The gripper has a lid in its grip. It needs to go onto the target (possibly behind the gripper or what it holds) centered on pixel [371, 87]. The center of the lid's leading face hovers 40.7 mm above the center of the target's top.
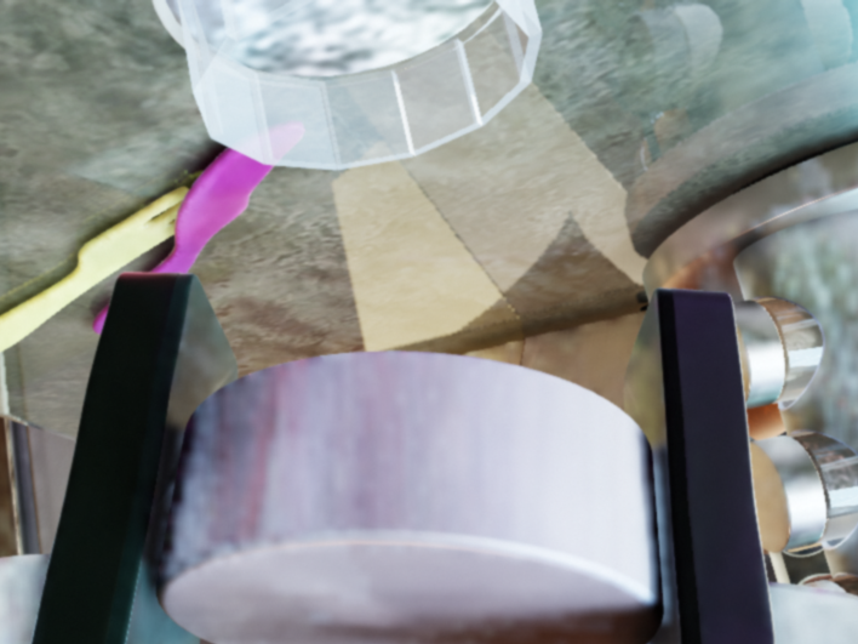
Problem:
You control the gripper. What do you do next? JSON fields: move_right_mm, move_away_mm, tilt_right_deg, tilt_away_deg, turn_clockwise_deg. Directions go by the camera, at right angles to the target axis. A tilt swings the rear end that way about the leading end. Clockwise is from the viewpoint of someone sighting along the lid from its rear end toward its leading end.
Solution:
{"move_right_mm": 3.3, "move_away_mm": 2.2, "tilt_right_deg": 14, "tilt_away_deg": 16, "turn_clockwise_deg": 0}
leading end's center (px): [418, 465]
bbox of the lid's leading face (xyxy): [185, 349, 652, 543]
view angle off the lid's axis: 66.3°
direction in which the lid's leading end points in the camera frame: [0.04, -0.86, 0.50]
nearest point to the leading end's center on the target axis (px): [453, 461]
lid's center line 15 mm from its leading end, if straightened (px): [452, 629]
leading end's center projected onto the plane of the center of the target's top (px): [338, 82]
